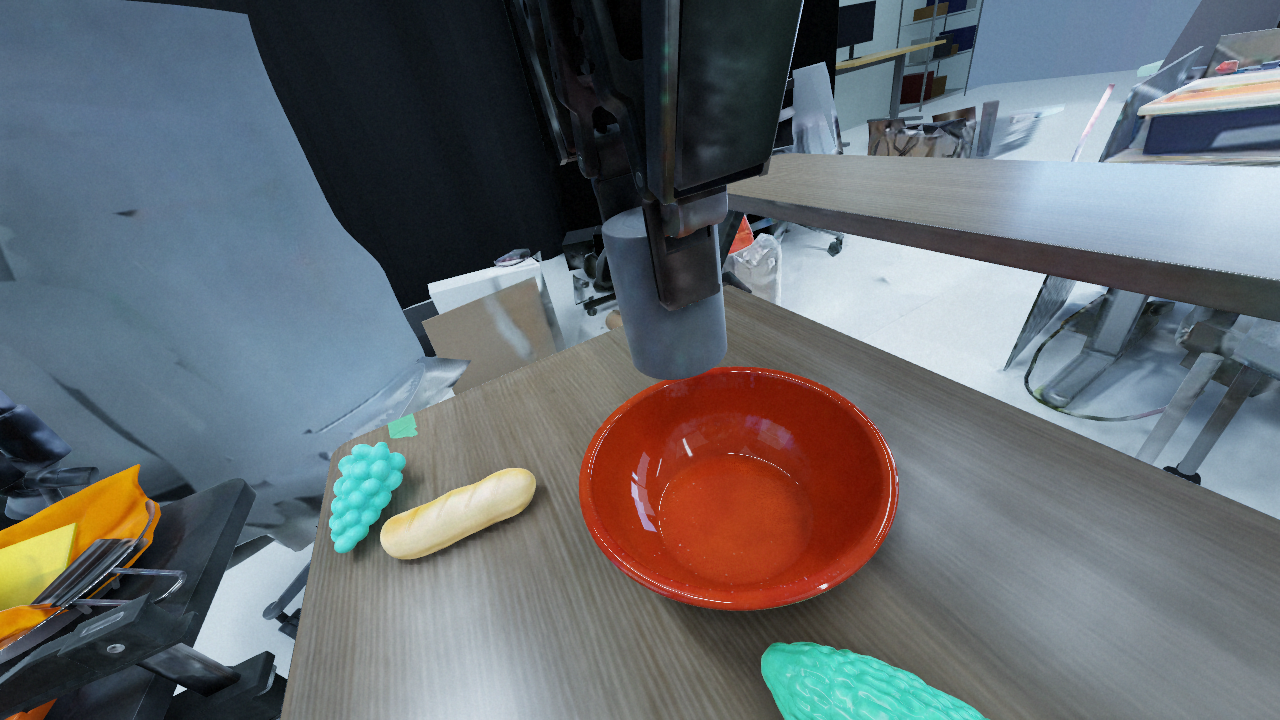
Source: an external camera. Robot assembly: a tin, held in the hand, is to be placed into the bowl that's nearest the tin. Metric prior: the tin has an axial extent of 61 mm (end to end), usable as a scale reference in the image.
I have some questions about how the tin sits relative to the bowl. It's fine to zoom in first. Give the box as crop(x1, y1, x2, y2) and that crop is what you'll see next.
crop(450, 100, 1070, 720)
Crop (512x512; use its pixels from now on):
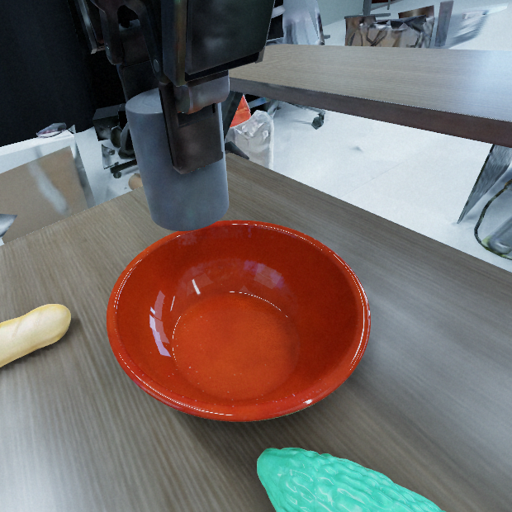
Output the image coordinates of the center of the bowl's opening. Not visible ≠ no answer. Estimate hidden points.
(226, 289)
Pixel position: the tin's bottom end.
(189, 208)
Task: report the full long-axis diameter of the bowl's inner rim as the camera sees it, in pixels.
245 px
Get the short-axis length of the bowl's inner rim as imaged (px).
183 px
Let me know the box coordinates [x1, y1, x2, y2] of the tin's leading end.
[150, 188, 229, 231]
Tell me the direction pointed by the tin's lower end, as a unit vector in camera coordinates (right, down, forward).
[0.18, 0.83, 0.53]
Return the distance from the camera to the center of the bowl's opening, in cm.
23.7 cm
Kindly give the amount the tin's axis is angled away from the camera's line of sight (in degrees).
58°
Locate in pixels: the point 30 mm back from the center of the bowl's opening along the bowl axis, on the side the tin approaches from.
(222, 254)
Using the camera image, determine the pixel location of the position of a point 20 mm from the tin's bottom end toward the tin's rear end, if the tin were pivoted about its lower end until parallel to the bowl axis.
(183, 175)
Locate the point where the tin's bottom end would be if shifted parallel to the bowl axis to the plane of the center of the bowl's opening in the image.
(204, 295)
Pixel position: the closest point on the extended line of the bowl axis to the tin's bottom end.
(216, 201)
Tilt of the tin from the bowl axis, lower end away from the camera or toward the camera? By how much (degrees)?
0°
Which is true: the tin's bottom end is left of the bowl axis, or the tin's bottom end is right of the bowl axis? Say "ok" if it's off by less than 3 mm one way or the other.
Left
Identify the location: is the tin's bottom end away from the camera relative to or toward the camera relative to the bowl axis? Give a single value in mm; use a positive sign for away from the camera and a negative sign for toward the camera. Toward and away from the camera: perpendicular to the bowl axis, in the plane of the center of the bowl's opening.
-2.8
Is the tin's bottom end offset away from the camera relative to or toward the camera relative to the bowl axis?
Toward
